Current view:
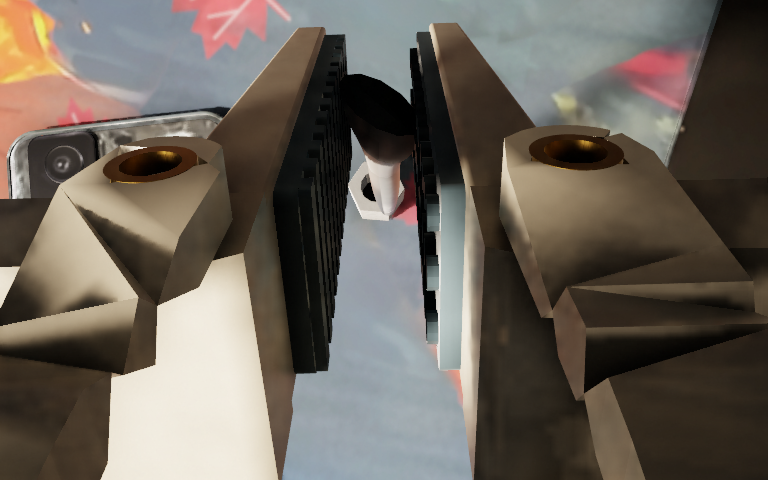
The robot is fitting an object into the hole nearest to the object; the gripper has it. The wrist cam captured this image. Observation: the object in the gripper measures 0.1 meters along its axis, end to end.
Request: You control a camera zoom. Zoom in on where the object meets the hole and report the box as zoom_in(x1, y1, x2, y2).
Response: zoom_in(330, 140, 470, 280)
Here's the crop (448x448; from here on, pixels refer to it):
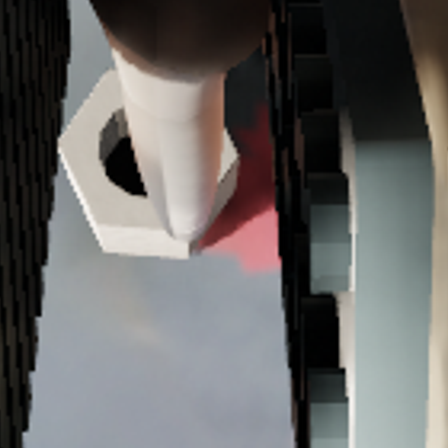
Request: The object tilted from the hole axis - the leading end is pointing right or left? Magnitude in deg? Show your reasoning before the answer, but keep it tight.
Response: Leading end at (184, 221)
50 mm back along its center line: (175, 115)
If it were straight, that would be at (181, 111)
The difference has a component of 6.3 px left
At about 16.13 px/mm, that's 6.3 / 16.13 = 0.4 mm
Its back end leans asin(0.4 / 50) = 0° that way
Answer: 0°
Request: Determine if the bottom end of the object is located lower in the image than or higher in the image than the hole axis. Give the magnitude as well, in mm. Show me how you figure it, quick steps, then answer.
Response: Leading end at (184, 221), hole at (147, 148)
Gap along the axis ≈ 18.2 mm
Pushed straight in, it lands at (184, 247)
Its miss has a component of 98.8 px down in the image
Scale that way ≈ 10.66 px/mm
Offset = 98.8 / 10.66 = 9.3 mm
Answer: lower, 9.3 mm
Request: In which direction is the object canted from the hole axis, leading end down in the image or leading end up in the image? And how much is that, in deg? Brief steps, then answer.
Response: Leading end at (184, 221)
50 mm back along its center line: (175, 115)
If it were straight, that would be at (181, 111)
The difference has a component of 3.1 px down in the image
At about 15.92 px/mm, that's 3.1 / 15.92 = 0.2 mm
Its back end leans asin(0.2 / 50) = 0° that way
Answer: 0°
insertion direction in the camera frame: [0.01, 0.09, 1.00]
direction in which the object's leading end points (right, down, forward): [0.02, 0.09, 1.00]
